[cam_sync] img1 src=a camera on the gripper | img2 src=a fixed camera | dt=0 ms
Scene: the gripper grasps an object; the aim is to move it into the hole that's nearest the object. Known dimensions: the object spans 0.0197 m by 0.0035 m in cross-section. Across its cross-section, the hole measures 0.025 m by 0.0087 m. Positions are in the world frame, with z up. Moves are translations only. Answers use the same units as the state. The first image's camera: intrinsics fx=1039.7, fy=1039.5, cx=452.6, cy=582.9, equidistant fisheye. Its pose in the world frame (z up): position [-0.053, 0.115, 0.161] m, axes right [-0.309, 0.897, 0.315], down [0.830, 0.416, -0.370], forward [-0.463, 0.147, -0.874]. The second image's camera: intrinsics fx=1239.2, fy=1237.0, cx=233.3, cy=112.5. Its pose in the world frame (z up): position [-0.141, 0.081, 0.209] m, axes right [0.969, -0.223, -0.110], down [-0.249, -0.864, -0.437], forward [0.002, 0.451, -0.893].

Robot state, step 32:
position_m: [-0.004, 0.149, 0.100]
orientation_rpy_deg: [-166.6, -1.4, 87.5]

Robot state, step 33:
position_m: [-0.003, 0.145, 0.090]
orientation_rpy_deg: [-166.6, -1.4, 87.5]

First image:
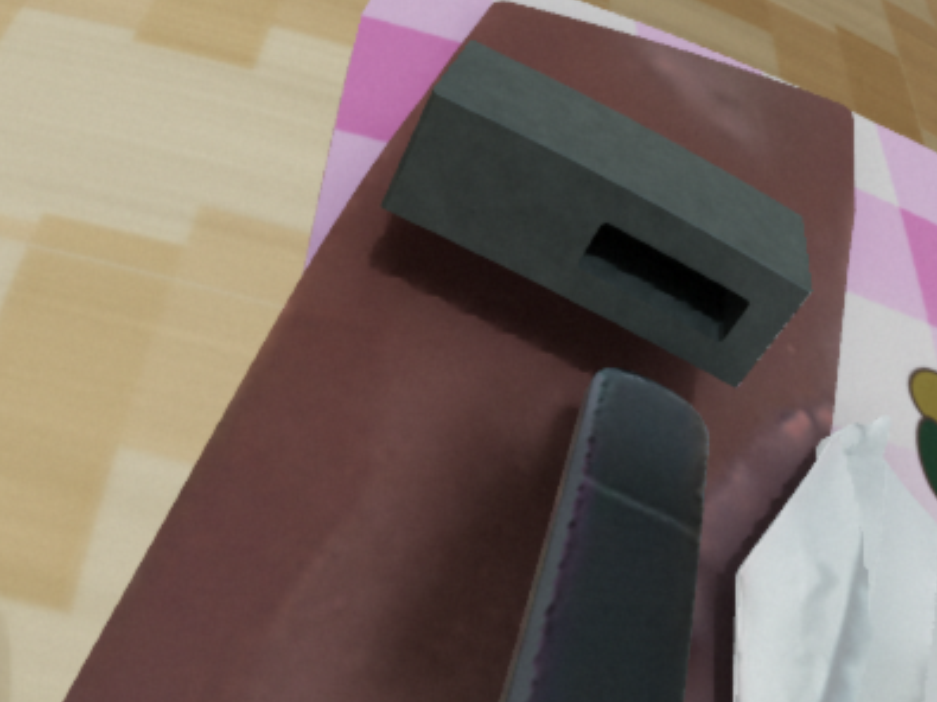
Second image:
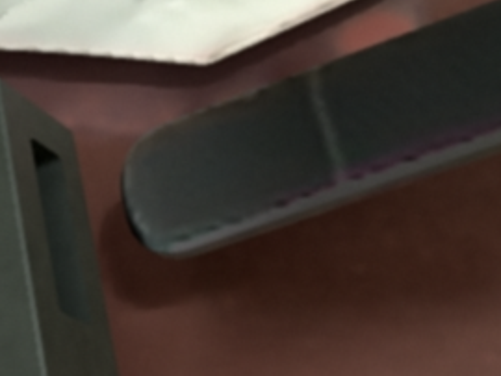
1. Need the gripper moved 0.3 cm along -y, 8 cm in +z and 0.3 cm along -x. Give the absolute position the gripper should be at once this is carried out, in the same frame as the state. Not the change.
[-0.006, 0.142, 0.170]
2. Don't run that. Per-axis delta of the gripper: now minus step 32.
[0.001, -0.004, -0.010]
